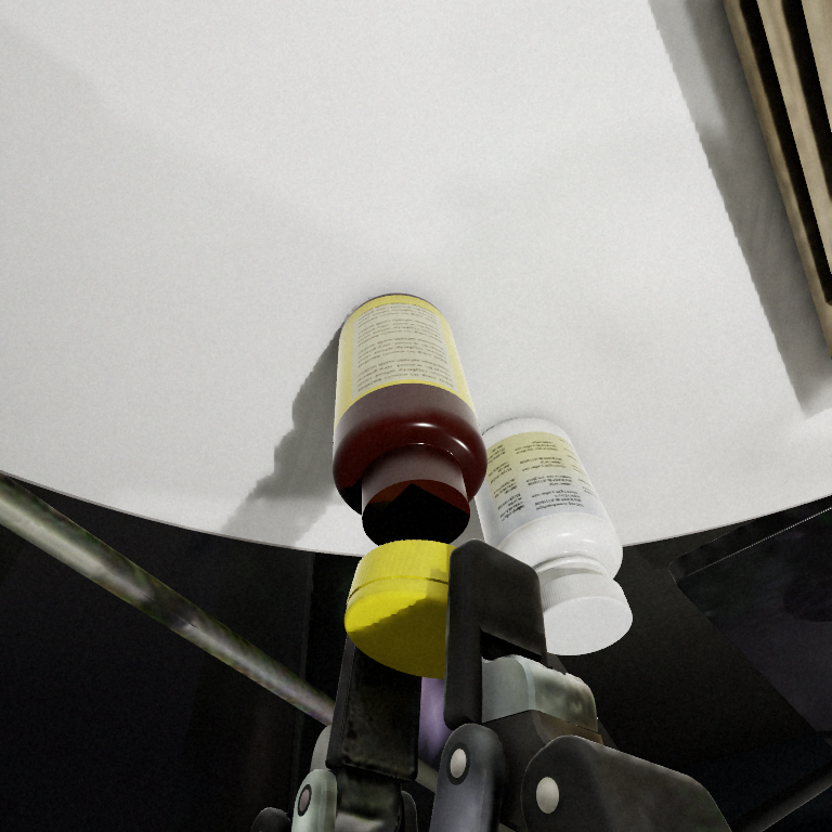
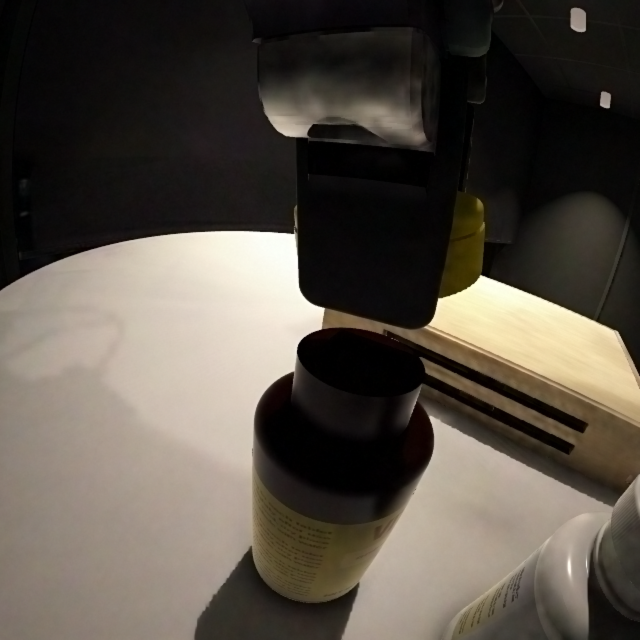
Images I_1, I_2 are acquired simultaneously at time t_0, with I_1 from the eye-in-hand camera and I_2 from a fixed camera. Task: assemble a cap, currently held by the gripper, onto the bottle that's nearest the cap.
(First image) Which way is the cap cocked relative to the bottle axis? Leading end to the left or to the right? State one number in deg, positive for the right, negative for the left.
15

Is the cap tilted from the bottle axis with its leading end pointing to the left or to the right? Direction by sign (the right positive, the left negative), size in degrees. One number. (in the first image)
15

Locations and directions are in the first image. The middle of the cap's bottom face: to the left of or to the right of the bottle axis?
right

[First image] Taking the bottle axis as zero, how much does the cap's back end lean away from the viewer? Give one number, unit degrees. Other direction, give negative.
2
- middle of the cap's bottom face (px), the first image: (431, 588)
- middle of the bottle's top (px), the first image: (416, 518)
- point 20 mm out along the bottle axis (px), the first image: (423, 575)
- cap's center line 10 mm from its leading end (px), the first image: (425, 624)
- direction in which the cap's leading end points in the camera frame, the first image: [0.17, -0.63, 0.76]
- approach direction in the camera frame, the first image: [-0.09, -0.60, 0.80]
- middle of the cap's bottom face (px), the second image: (390, 261)
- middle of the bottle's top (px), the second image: (362, 356)
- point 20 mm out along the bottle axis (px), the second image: (379, 278)
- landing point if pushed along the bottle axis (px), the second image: (369, 356)
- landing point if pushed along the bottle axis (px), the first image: (422, 518)

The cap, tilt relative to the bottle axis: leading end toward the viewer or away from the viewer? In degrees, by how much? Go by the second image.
9° away

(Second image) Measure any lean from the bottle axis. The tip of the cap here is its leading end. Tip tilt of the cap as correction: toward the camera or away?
As correction, the tip should be tilted 9° toward the camera.
